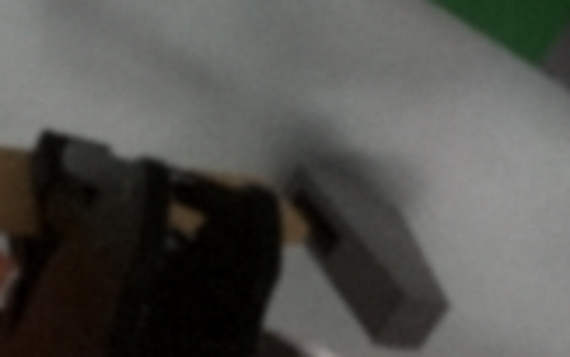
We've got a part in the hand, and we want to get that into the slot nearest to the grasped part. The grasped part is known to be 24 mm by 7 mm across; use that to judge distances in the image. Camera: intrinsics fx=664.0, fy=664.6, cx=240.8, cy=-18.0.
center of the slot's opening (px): [313, 220]
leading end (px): [283, 210]
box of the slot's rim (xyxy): [287, 185, 341, 259]
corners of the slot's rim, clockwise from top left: [301, 185], [341, 237], [326, 259], [287, 205]
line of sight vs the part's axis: 45.4 degrees
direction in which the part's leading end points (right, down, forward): [0.75, 0.27, 0.60]
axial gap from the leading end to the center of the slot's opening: 22 mm
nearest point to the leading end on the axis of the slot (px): [266, 208]
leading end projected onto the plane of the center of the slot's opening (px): [329, 223]
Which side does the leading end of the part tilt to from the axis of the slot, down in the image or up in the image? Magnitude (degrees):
up, 6.8 degrees
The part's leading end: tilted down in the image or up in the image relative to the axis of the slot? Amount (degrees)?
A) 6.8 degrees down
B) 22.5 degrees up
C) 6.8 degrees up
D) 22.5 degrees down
C
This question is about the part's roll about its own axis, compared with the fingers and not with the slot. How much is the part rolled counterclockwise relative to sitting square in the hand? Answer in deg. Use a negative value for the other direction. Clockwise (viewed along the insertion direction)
-0.2
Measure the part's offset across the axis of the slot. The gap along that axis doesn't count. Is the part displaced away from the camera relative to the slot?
No
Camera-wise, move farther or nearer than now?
Farther
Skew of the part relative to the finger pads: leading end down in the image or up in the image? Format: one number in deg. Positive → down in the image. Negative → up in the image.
0.1
